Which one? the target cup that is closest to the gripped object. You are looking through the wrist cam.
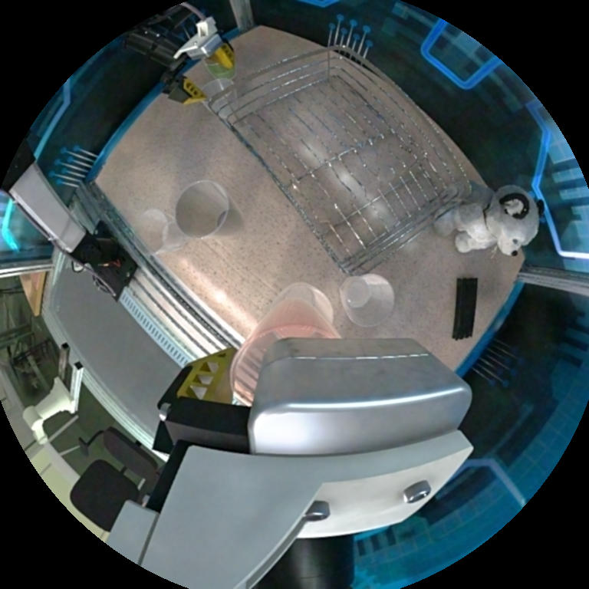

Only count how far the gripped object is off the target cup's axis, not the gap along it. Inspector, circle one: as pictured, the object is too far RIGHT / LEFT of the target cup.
Left
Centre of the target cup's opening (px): [301, 317]
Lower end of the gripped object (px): [294, 320]
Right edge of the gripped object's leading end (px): [317, 320]
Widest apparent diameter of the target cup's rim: 61 px
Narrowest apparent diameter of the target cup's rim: 58 px
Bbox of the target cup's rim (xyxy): [271, 287, 331, 345]
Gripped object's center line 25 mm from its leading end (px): [294, 327]
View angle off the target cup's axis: 15.7°
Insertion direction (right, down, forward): [0.01, -0.16, 0.99]
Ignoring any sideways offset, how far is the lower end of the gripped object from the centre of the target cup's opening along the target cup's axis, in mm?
Hard to tell at this size: roughly 4 to 33 mm. A closer look would settle it.
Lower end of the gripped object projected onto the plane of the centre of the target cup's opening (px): [294, 318]
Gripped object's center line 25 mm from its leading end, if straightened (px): [294, 327]
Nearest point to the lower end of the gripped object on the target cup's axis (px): [301, 319]
